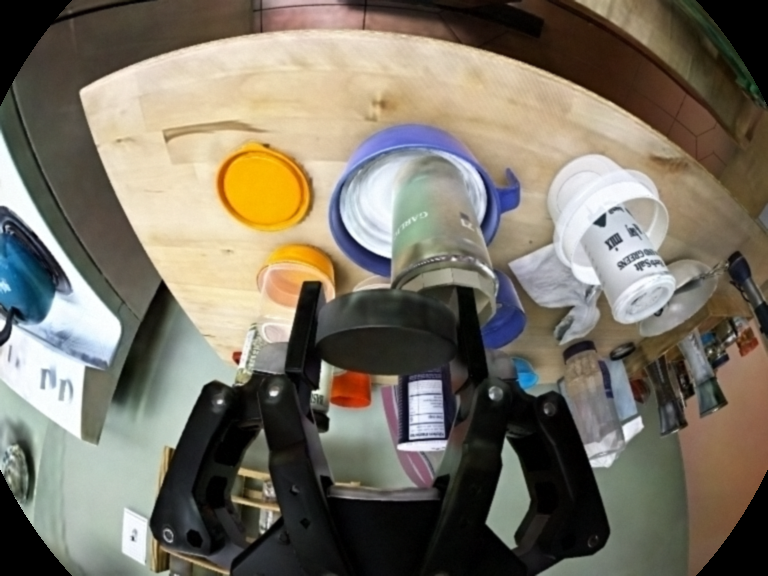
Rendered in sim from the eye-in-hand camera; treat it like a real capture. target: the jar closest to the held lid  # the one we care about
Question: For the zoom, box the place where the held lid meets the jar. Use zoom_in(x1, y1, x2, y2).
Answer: zoom_in(220, 100, 600, 480)
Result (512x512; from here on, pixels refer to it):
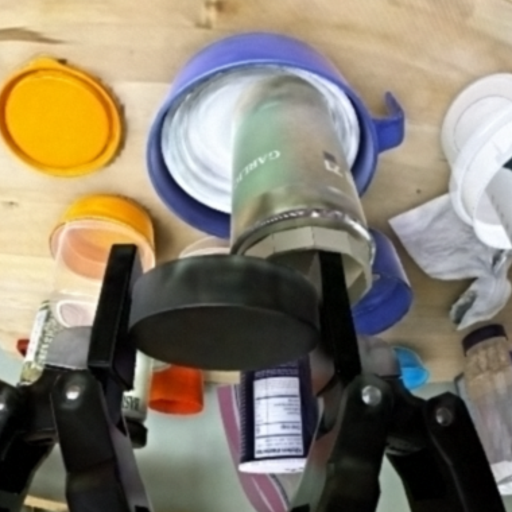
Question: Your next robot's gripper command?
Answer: Swing the held lid's back end 5.6° to the near side, pivoting on its leading end. Move the held lid 24 mm right and 15 mm to the far side. Then slide it straight on.
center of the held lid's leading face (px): (224, 303)
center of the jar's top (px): (305, 289)
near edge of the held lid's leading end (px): (210, 253)
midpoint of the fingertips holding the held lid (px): (226, 259)
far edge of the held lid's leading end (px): (234, 335)
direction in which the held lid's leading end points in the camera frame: [0.02, -0.84, 0.54]
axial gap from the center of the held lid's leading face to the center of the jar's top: 12 mm
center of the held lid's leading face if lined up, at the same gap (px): (309, 324)
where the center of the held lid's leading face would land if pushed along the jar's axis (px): (225, 266)
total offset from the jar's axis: 28 mm
